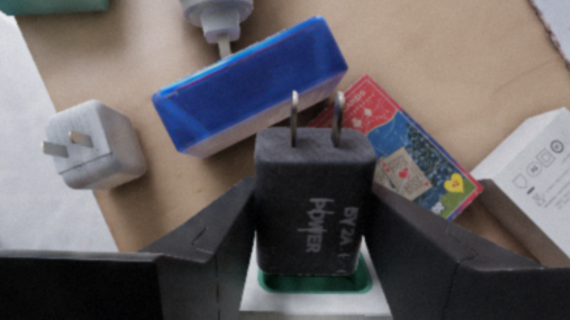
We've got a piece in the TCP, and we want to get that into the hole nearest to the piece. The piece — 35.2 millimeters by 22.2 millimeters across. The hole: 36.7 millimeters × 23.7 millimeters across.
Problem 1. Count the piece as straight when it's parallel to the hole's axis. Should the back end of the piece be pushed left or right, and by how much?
Left, 2.1°
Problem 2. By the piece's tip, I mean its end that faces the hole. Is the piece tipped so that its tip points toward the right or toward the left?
Its tip points toward the left.
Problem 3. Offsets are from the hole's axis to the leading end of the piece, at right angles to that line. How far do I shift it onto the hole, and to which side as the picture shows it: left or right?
3.0 mm to the right
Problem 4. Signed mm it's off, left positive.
3.0 mm
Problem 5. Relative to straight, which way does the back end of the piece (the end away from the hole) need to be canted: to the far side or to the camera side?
Far side
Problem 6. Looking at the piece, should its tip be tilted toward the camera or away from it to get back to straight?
toward
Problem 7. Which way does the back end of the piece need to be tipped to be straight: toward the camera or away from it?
The back end needs to be tipped away from the camera.
